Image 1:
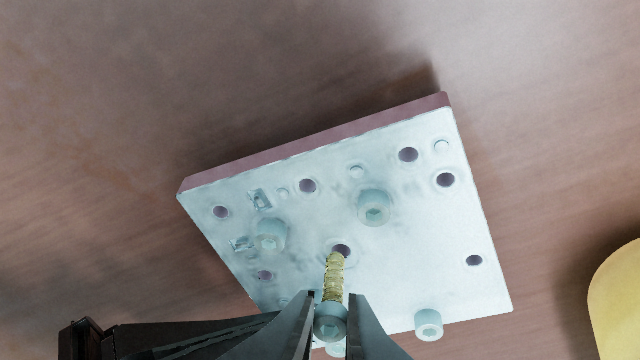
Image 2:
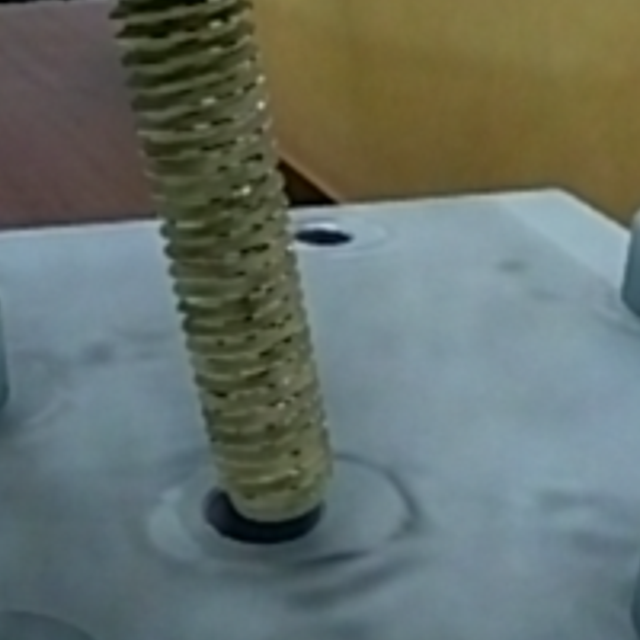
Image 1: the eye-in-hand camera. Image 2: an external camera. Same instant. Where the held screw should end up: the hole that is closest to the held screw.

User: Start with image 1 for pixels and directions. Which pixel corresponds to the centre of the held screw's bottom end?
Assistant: [335, 257]
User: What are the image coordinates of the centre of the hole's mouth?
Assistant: [340, 251]
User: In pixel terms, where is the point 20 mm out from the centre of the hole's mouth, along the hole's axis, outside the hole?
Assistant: [338, 287]
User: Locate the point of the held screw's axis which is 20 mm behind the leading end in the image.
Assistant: [332, 287]
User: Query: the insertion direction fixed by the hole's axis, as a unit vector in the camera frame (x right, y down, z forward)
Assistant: [0.09, -0.58, 0.81]
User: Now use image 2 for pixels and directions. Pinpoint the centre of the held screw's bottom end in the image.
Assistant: [283, 498]
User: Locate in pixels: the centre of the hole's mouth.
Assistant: [263, 508]
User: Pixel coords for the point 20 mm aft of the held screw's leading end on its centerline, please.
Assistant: [225, 217]
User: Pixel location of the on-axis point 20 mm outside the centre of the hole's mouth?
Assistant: [267, 239]
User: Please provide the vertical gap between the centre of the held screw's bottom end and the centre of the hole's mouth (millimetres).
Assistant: 2.4
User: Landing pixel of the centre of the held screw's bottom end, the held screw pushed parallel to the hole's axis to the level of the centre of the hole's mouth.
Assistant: [282, 527]
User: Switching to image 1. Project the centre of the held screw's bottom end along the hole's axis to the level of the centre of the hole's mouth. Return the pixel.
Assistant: [335, 253]
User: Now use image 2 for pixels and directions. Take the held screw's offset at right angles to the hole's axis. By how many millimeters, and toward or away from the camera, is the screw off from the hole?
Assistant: 2.3 mm toward the camera.
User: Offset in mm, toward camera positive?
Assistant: 2.3 mm
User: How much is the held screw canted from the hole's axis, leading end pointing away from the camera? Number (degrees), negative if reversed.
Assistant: -1.5
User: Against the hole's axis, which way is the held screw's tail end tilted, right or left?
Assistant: Left
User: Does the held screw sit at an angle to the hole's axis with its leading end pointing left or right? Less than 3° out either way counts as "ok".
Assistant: Right
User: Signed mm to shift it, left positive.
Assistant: 1.3 mm
